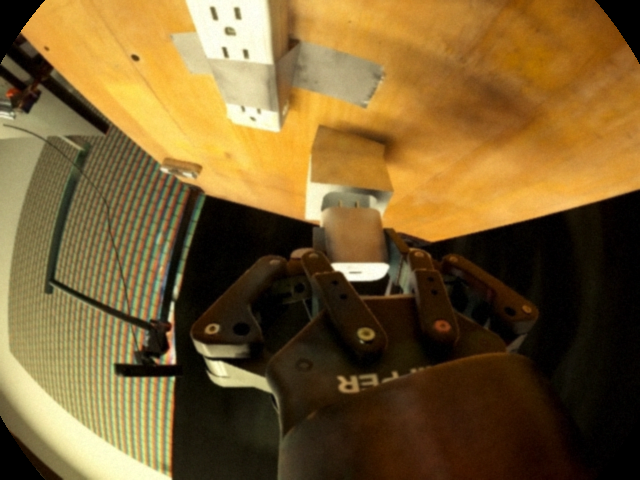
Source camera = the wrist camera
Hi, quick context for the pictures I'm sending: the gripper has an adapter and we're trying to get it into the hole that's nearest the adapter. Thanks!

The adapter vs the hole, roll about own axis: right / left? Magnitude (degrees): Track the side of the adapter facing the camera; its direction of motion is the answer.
4.2 degrees left
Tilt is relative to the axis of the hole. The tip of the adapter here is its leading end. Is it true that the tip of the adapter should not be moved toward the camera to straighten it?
Yes
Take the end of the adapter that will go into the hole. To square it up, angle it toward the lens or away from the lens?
Away from the lens
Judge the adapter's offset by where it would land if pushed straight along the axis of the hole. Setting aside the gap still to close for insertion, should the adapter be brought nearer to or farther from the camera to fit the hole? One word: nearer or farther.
farther
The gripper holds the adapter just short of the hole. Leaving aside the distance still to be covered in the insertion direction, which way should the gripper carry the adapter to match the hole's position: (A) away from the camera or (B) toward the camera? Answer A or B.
A
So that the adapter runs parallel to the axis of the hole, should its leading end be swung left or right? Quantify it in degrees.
0.0 degrees
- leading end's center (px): (348, 201)
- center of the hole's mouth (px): (348, 206)
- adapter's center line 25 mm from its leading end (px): (351, 229)
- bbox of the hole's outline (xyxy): [321, 191, 376, 219]
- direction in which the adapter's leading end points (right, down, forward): [-0.02, -0.85, 0.52]
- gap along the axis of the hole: 4.1 mm
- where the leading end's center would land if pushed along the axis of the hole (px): (347, 197)
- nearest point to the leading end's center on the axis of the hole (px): (349, 210)
